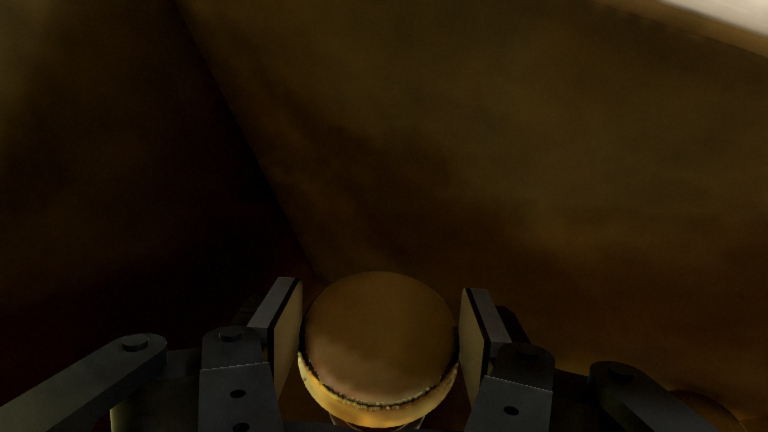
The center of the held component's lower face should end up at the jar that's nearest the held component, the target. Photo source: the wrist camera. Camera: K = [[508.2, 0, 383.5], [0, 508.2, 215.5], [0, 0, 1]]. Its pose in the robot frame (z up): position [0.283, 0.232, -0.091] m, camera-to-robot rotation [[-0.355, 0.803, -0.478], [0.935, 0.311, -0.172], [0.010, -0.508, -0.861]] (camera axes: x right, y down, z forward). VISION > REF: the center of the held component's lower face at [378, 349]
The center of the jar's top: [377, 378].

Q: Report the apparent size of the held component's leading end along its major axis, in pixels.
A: 160 px
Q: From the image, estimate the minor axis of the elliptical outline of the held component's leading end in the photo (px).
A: 142 px
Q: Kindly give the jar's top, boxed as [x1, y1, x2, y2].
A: [330, 331, 425, 429]
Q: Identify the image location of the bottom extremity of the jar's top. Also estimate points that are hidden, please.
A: [377, 431]
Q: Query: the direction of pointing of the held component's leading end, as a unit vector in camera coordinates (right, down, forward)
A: [-0.04, 0.72, 0.69]
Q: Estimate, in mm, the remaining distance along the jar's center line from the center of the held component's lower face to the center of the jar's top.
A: Can't tell exactly when looking along the axis: about 53 to 78 mm. A look from the side would help.
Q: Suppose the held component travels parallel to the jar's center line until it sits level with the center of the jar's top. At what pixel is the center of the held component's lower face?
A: [378, 394]
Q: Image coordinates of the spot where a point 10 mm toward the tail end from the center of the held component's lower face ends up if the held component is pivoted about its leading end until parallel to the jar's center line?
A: [378, 340]
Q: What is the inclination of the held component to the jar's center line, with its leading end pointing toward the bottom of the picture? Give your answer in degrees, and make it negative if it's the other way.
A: 15
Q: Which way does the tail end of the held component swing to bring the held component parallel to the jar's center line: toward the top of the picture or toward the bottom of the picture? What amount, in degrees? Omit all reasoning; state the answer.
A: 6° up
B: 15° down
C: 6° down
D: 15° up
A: B
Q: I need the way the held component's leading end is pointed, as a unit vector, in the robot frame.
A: [0.26, 0.07, -0.96]
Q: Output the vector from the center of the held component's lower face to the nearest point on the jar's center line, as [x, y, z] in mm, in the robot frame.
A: [-6.3, -2.8, 0.0]
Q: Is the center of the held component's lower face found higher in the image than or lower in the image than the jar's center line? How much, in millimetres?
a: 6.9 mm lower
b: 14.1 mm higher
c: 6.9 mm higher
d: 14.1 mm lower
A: a
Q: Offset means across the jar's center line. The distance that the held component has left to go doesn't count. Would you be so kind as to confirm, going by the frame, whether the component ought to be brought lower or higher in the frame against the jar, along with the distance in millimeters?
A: Higher, 6.9 mm
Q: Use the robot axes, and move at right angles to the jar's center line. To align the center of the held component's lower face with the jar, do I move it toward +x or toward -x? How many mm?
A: -x, 6.3 mm
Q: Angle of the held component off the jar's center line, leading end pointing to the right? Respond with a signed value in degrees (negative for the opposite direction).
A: -2
